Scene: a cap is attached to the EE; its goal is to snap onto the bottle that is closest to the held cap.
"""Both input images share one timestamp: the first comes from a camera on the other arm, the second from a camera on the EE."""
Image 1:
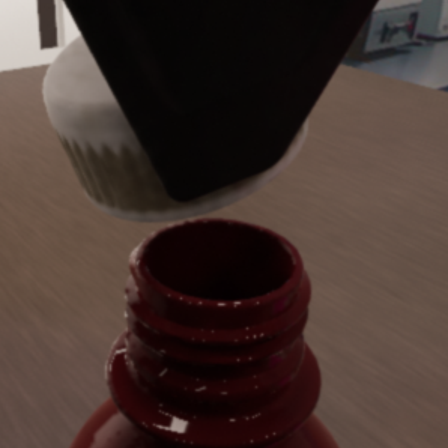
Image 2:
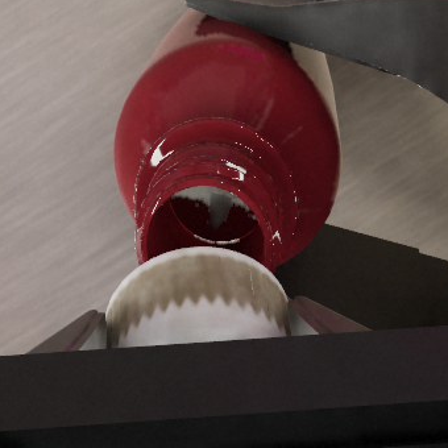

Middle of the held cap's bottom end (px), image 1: (191, 145)
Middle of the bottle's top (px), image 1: (219, 256)
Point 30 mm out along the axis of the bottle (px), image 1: (230, 45)
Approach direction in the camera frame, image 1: [-0.01, 0.89, 0.46]
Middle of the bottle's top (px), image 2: (205, 247)
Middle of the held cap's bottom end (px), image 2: (197, 323)
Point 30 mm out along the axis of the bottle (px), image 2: (185, 337)
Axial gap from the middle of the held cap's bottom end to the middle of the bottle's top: 17.3 mm
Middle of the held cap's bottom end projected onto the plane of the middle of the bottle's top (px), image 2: (208, 272)
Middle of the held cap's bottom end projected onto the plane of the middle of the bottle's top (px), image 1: (188, 258)
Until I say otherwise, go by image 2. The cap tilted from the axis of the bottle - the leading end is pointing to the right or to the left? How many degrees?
13.5° left
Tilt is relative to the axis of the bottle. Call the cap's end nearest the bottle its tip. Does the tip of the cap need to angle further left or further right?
Further right
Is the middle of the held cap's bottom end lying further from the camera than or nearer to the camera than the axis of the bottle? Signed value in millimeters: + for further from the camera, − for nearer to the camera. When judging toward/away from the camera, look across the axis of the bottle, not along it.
4.3
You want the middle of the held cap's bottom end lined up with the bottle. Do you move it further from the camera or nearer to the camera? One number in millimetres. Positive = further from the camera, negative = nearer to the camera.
-4.3
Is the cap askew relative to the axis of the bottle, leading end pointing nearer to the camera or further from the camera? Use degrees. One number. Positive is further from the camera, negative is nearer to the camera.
-16.9
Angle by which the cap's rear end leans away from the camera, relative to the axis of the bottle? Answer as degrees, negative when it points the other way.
16.9
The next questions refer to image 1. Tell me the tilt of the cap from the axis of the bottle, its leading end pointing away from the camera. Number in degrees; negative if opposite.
12.8
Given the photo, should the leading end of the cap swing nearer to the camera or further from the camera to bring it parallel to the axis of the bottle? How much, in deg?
12.8° nearer
